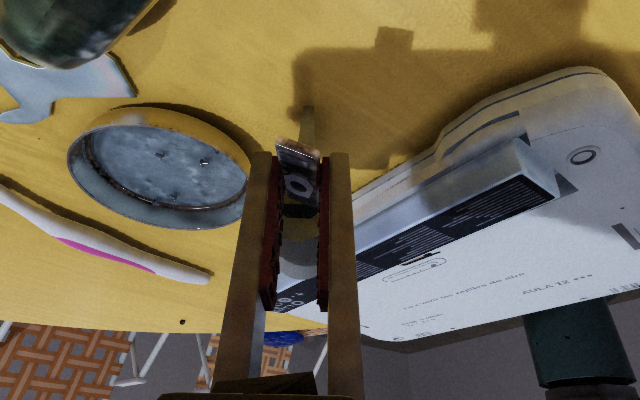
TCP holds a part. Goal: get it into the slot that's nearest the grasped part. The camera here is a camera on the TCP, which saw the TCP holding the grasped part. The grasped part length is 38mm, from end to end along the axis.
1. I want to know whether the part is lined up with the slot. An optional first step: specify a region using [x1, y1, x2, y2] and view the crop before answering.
[210, 80, 390, 260]
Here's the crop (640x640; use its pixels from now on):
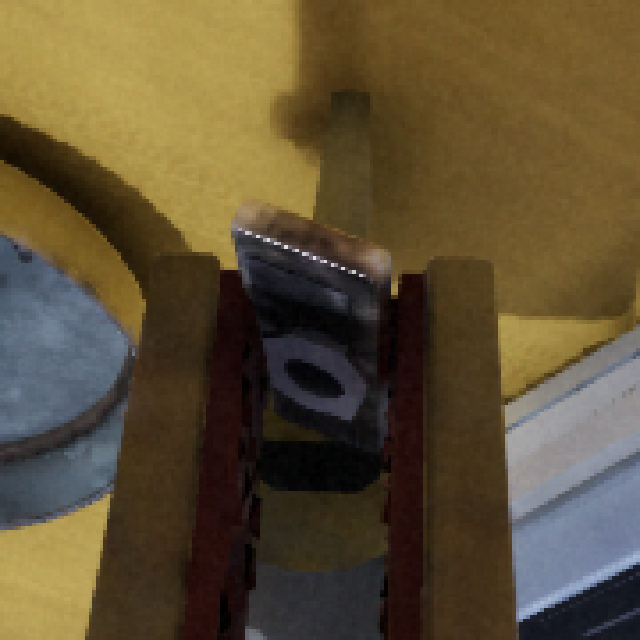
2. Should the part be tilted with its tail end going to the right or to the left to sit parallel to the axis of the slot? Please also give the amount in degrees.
1 degree right
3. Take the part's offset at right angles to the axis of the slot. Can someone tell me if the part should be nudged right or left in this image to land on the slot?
It should be nudged left.
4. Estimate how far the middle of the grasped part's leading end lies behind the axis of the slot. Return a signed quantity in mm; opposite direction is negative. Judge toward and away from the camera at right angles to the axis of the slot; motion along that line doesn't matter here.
-0.2
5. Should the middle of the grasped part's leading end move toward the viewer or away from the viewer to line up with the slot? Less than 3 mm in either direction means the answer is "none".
none
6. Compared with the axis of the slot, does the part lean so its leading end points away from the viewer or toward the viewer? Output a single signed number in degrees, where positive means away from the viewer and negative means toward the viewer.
13
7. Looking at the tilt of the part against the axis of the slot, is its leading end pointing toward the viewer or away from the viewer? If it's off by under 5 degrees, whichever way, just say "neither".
away
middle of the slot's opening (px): (317, 466)
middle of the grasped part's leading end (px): (331, 425)
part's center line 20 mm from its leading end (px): (322, 339)
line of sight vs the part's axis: 21 degrees
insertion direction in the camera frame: [-0.01, 0.55, 0.83]
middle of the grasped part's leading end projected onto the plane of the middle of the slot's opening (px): (333, 466)
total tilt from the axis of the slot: 13 degrees
